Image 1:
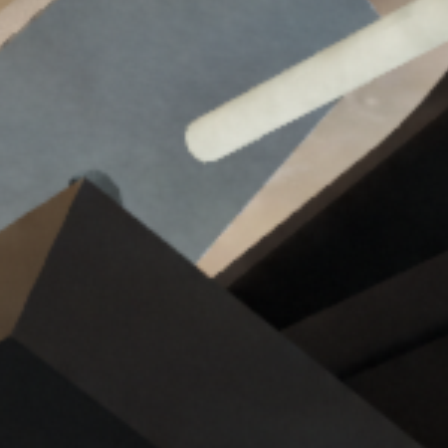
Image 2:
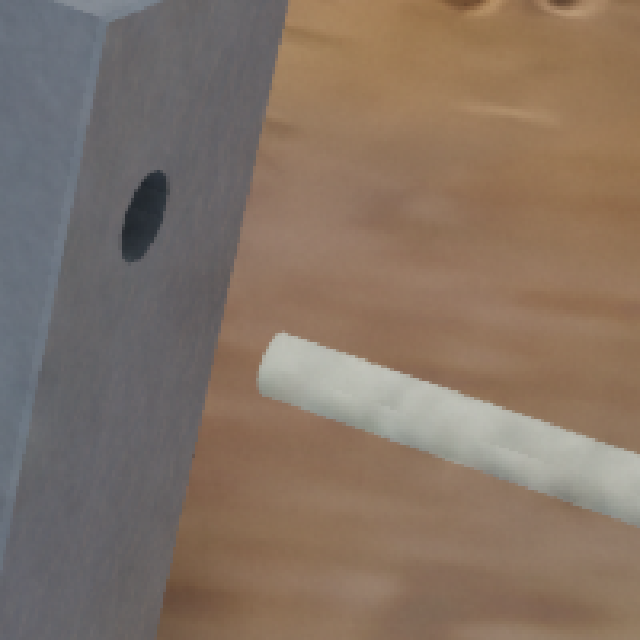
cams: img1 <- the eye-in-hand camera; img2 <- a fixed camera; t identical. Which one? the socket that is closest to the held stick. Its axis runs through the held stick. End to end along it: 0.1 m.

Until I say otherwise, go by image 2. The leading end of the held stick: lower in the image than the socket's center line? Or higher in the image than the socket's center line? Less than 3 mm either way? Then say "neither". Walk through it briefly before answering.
Leading end at (272, 363), socket at (144, 216)
Gap along the axis ≈ 12.8 mm
Pushed straight in, it lands at (117, 308)
Its miss has a component of 95.8 px down in the image
Scale that way ≈ 13.62 px/mm
Offset = 95.8 / 13.62 = 7.0 mm
=> Lower
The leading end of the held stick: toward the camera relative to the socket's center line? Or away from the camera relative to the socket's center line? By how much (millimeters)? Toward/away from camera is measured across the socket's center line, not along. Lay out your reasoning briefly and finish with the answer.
Image 2: leading end at (272, 363), socket at (144, 216)
Image 1: leading end at (203, 140), socket at (95, 200)
Let g be the gap along the axis, d the offset away from image 2's camera, and s the offset downward in image 2
s ≈ 7.0 mm
In image 2 it looks 12.3 mm out along the axis: 0.93 g + 0.37 d = 12.3
In image 1 it looks -0.2 mm across the axis (down is positive): -0.99 d + 0.11 s = -0.2
Solving: g = 12.8 mm, d = 1.0 mm
=> 1.0 mm away
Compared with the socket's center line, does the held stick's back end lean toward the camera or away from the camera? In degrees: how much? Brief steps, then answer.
If it were straight, the held stick would be seen about 71° from end-on
It's seen about 71° from end-on
Its back end leans 71 - 71 = 0°
=> 0°
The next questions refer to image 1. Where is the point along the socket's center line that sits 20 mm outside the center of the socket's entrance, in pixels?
(197, 146)
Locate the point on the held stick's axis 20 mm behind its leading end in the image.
(316, 80)
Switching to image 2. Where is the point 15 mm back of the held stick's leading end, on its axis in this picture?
(459, 428)
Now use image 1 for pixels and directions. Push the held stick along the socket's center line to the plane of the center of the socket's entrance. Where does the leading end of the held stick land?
(139, 175)
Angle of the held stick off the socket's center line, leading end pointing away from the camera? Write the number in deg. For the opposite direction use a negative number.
0
